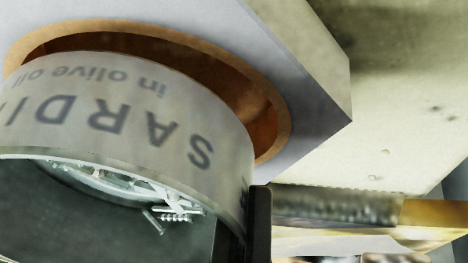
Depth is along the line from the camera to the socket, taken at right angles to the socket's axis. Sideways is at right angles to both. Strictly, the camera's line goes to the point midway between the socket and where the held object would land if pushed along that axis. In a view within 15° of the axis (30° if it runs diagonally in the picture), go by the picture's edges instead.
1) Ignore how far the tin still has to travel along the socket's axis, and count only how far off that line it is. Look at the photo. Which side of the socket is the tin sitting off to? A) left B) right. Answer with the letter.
A

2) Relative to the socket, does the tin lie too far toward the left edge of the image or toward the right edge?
It lies too far toward the left edge.

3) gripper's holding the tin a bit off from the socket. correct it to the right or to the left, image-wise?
to the right

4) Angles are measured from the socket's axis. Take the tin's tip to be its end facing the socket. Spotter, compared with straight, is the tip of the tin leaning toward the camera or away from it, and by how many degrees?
Away from the camera, 10°

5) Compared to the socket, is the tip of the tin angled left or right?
Right.

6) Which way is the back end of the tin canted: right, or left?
It's canted left.

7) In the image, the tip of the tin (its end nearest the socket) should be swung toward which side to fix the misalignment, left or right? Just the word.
left

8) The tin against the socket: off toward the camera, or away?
away

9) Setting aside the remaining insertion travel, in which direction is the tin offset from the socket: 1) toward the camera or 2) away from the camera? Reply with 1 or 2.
2

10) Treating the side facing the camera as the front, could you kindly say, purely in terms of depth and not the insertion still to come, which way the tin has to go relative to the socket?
Toward the front
